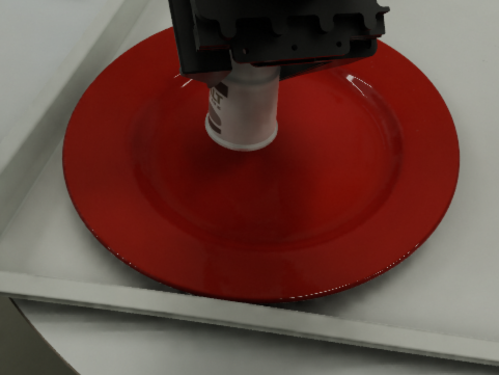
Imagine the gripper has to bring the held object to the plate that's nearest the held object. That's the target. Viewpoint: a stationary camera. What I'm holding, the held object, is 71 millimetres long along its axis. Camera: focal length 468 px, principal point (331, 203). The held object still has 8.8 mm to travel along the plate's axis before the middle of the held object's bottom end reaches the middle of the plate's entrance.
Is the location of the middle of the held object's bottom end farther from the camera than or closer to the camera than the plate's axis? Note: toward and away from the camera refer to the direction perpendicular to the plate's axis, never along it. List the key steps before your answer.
Lower end at (241, 126), plate at (274, 130)
Gap along the axis ≈ 8.8 mm
Pushed straight in, it lands at (242, 135)
Its miss has a component of 4.9 px closer to the camera
Scale that way ≈ 1.08 px/mm
Offset = 4.9 / 1.08 = 4.5 mm
Answer: closer
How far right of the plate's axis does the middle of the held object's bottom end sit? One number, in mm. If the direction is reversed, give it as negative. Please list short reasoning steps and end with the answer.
Lower end at (241, 126), plate at (274, 130)
Gap along the axis ≈ 8.8 mm
Pushed straight in, it lands at (242, 135)
Its miss has a component of 31.7 px left
Scale that way ≈ 1.52 px/mm
Offset = 31.7 / 1.52 = 20.9 mm
Answer: -20.9
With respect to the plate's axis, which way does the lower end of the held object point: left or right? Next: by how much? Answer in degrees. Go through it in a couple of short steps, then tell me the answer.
Lower end at (241, 126)
30 mm back along its center line: (244, 88)
If it were straight, that would be at (238, 89)
The difference has a component of 6.0 px right
At about 1.72 px/mm, that's 6.0 / 1.72 = 3.5 mm
Its top leans asin(3.5 / 30) = 7° that way, so its lower end points left
Answer: left, 7°
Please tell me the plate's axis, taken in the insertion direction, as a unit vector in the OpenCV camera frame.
[-0.09, 0.60, 0.80]
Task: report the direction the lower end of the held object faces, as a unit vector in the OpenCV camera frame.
[-0.20, 0.62, 0.76]
